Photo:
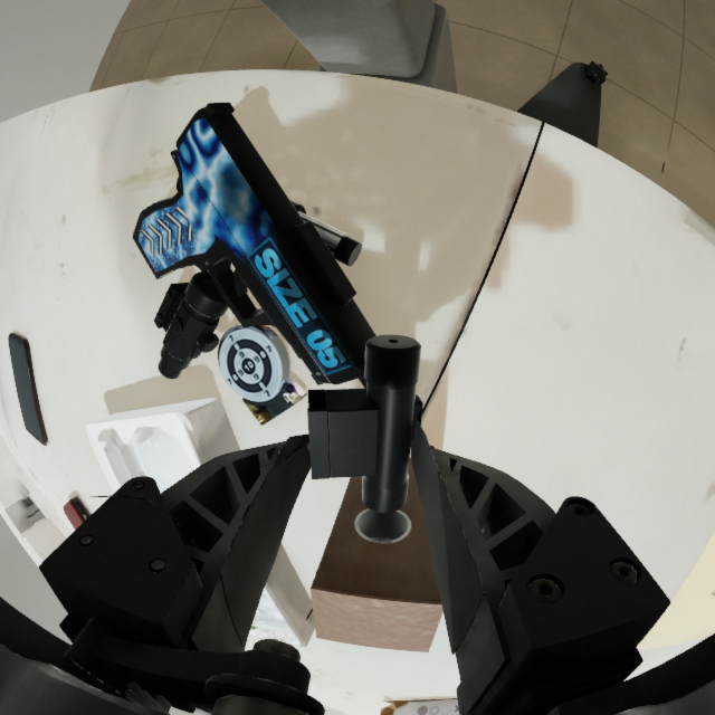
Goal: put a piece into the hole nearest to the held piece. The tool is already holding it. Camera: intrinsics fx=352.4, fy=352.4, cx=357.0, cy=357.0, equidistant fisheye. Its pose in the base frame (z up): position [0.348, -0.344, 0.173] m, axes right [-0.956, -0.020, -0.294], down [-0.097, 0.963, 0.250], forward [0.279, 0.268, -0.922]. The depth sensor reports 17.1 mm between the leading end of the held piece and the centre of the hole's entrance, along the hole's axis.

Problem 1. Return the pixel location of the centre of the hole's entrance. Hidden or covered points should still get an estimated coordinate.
(382, 523)
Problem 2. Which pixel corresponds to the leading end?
(384, 499)
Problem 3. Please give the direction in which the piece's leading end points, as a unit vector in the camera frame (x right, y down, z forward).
[-0.01, 0.94, 0.33]
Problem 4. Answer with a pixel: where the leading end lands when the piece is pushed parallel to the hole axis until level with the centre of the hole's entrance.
(381, 530)
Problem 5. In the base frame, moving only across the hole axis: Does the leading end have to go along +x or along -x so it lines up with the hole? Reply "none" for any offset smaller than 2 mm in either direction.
none
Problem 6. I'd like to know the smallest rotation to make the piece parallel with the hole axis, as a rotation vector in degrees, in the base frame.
[4, 0, 1]
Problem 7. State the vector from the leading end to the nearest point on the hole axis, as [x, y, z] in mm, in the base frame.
[0.5, 0.0, -4.3]
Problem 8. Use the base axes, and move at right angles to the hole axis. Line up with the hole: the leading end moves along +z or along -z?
-z
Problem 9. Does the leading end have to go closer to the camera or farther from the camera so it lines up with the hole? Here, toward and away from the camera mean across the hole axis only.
Farther
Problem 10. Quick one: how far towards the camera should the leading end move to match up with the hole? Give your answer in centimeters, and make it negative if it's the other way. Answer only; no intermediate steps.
-0.4
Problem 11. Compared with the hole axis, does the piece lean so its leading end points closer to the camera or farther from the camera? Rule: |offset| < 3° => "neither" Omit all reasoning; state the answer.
Farther
